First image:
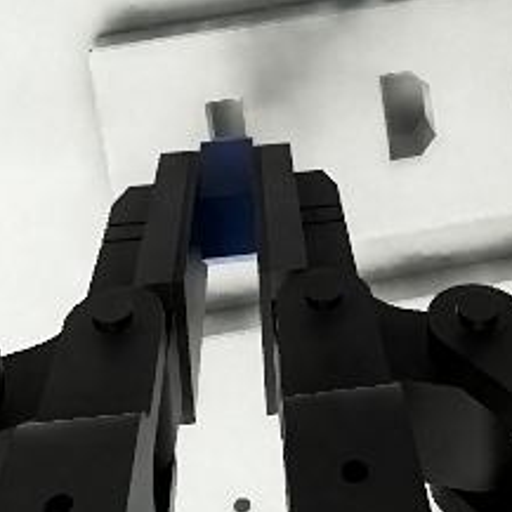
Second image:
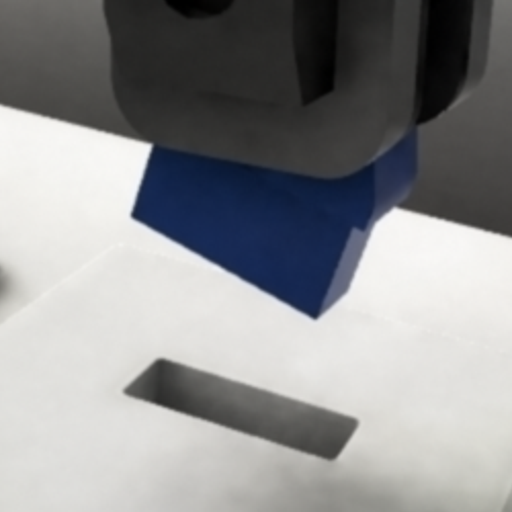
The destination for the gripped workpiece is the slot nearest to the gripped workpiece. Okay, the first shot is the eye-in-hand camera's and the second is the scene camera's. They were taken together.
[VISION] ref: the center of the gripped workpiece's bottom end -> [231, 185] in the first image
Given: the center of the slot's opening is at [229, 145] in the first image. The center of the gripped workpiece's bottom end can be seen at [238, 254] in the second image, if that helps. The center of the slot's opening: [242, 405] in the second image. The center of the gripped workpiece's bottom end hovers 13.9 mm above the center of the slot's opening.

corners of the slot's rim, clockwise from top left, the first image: [204, 103], [241, 97], [255, 187], [218, 193]
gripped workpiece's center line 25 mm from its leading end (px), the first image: [228, 224]
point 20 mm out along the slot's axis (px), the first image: [227, 190]
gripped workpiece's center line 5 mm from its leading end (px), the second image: [257, 203]
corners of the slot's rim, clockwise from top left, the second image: [121, 392], [159, 356], [362, 419], [334, 460]
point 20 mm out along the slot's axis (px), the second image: [271, 191]
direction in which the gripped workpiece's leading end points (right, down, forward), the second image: [-0.31, 0.86, 0.41]
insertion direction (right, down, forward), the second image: [-0.13, 0.93, 0.34]
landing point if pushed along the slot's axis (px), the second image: [219, 401]
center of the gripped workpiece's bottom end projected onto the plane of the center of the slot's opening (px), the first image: [233, 154]
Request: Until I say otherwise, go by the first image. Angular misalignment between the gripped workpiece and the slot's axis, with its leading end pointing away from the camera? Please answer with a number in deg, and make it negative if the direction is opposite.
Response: 11.9
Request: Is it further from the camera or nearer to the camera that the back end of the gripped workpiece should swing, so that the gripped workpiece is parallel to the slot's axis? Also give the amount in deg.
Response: further, 11.9°
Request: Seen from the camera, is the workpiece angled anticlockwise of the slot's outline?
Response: No
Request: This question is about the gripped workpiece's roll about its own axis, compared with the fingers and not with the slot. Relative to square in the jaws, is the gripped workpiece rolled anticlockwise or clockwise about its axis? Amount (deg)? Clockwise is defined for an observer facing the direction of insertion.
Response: anticlockwise, 0.8°
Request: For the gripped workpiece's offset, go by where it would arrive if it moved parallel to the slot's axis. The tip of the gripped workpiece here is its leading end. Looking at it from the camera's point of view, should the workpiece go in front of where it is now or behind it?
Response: front
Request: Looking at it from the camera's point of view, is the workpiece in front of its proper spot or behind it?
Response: behind
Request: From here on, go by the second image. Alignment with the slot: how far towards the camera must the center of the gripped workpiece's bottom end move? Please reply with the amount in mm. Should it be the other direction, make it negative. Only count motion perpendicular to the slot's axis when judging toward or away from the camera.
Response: 0.3
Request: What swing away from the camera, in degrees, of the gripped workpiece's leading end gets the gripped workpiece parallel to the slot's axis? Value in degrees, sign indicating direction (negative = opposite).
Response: -5.4
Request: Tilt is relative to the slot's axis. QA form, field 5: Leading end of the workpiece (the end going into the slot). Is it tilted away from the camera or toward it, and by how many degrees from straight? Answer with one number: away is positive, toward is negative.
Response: 5.4°
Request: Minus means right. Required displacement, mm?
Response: -2.0 mm
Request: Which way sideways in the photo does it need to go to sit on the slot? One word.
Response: right
